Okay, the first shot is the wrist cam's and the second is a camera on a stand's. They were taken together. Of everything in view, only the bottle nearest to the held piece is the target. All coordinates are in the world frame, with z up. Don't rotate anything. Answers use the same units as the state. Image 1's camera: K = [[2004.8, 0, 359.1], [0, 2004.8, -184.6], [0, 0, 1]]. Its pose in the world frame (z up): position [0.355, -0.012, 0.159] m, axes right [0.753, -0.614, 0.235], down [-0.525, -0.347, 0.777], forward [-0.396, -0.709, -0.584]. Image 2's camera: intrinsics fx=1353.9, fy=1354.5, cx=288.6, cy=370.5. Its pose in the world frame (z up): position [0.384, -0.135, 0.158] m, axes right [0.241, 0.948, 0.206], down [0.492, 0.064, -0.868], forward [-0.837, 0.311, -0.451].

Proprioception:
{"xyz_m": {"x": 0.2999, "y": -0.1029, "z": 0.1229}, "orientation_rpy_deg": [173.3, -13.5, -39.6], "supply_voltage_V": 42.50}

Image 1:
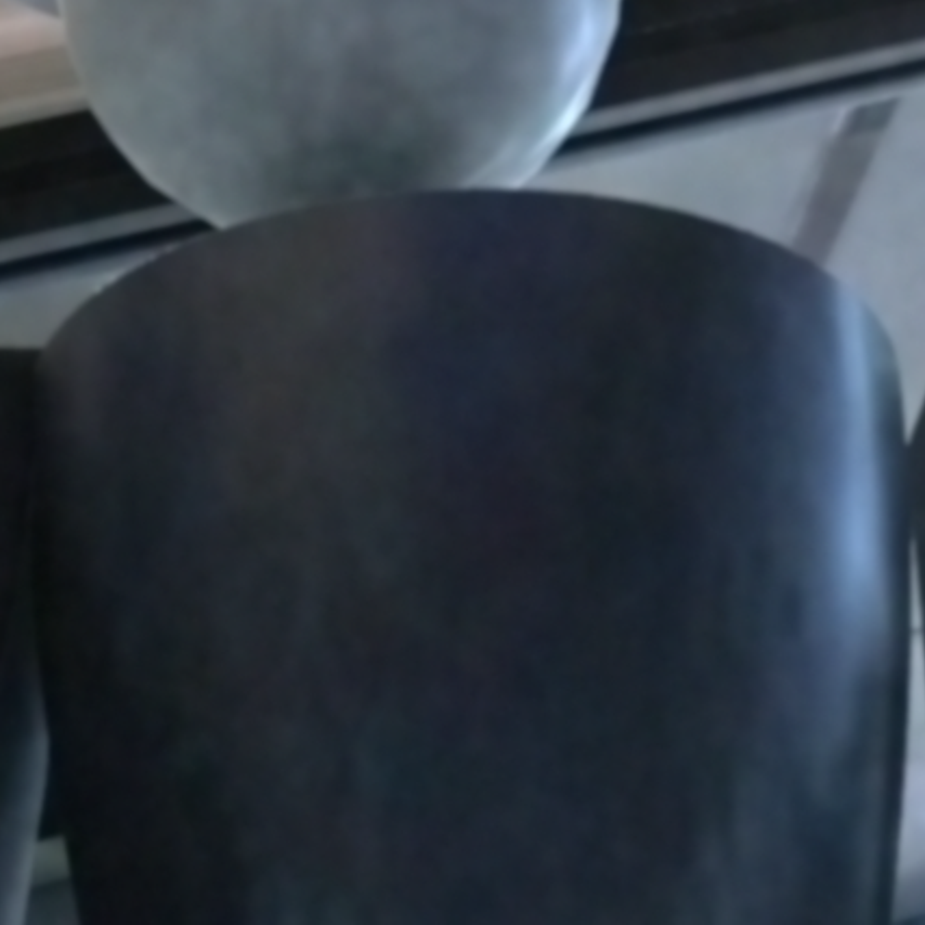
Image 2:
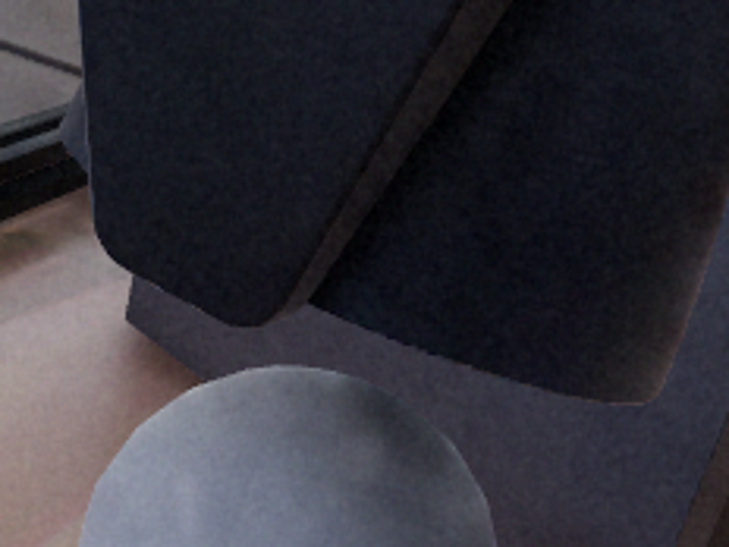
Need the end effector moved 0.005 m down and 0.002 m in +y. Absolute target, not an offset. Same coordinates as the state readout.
{"x": 0.2999, "y": -0.1009, "z": 0.1179}
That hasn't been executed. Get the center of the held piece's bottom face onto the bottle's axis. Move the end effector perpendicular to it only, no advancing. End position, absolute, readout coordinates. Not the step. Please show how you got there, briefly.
Now at {"x": 0.2999, "y": -0.1029, "z": 0.1229}
Move by {"x": 0.0005, "y": 0.0004, "z": 0.0000}
x: 0.2999 + 0.0005 = 0.3004
y: -0.1029 + 0.0004 = -0.1025
z: 0.1229 + 0.0000 = 0.1229
Answer: {"x": 0.3004, "y": -0.1025, "z": 0.1229}
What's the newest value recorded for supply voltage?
42.50 V
